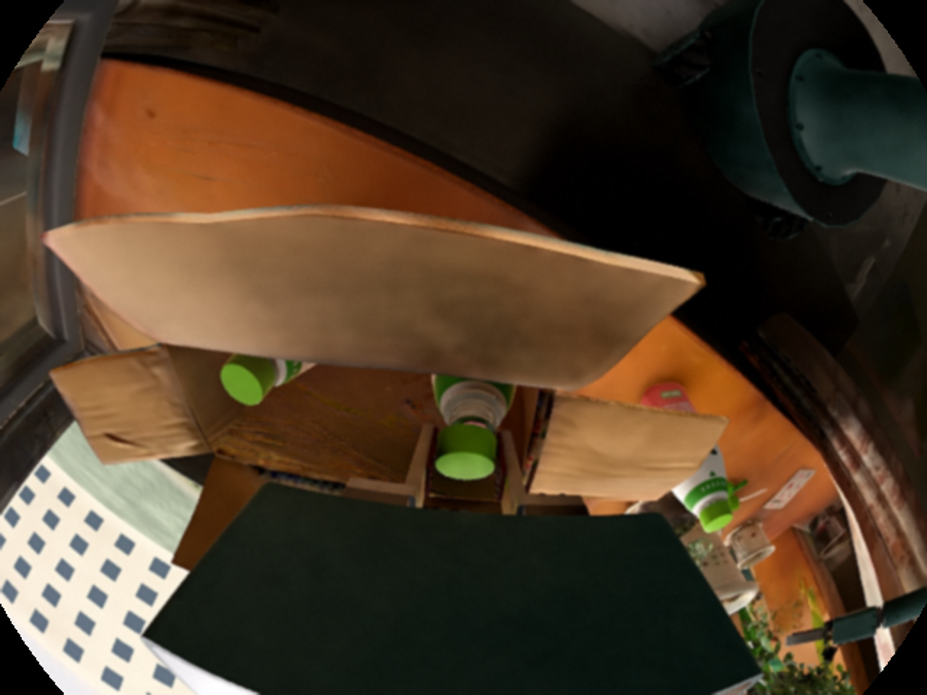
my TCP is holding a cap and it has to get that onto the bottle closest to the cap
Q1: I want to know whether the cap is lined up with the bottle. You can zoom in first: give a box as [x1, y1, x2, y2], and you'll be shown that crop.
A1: [380, 360, 530, 510]
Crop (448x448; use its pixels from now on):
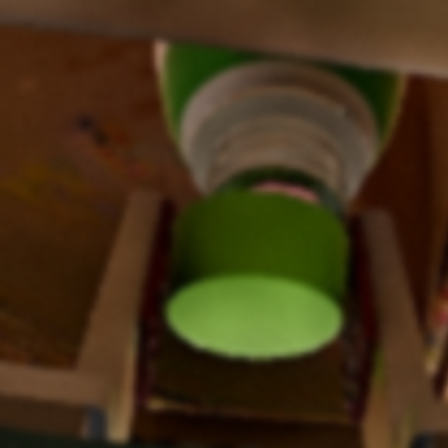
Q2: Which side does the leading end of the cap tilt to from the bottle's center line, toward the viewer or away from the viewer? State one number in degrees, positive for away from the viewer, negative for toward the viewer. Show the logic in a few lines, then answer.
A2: If it were straight, the cap would be seen about 46° from end-on
It's seen about 58° from end-on
Its rear end leans 58 - 46 = 12° away from the viewer, so its leading end points toward the viewer
Answer: -12
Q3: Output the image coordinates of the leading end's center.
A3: (258, 239)
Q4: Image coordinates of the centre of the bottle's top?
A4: (275, 218)
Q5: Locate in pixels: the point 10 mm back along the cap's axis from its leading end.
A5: (255, 288)
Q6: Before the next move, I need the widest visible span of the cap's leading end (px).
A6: 177 px
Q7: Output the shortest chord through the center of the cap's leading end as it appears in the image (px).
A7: 95 px
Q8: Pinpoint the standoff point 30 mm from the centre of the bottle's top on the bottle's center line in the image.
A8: (268, 348)
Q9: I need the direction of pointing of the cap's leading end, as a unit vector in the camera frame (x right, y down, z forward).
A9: [0.05, -0.68, 0.73]
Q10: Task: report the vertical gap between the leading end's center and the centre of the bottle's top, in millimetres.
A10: 5.5 mm
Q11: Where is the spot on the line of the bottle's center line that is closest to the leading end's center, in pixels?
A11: (273, 239)
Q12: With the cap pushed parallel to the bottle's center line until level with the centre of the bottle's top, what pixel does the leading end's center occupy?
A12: (260, 218)
